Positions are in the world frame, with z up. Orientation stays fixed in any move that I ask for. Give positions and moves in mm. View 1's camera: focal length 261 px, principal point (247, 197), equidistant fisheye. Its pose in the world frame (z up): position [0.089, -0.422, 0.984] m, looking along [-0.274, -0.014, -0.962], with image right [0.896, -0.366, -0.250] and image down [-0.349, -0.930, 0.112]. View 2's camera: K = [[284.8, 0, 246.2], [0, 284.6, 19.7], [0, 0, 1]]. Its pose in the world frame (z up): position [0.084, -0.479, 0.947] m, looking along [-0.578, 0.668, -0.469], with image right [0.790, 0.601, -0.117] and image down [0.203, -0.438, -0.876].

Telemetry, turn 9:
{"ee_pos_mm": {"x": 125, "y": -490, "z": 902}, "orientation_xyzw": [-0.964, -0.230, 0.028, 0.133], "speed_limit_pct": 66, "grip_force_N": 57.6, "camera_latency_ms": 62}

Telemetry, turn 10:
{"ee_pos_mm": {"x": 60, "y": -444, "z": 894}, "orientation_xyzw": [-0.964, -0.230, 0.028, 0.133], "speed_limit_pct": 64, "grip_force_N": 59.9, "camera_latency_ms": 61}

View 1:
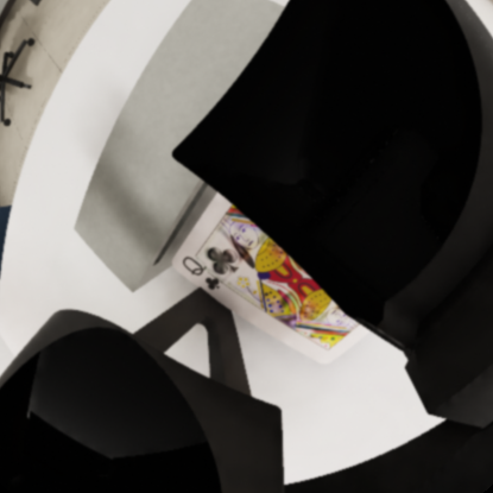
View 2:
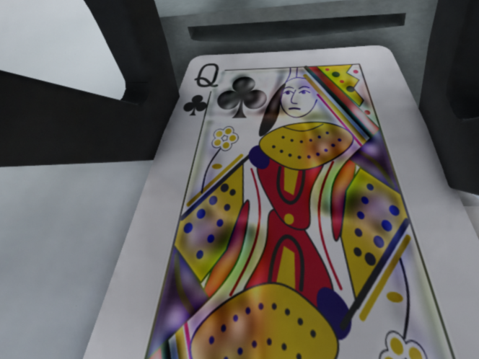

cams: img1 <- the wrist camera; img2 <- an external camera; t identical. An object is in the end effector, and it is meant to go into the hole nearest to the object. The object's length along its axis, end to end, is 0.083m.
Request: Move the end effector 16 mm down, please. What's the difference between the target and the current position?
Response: {"x": 0, "y": 0, "z": -16}

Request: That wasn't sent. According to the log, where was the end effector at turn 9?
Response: {"x": 125, "y": -490, "z": 902}
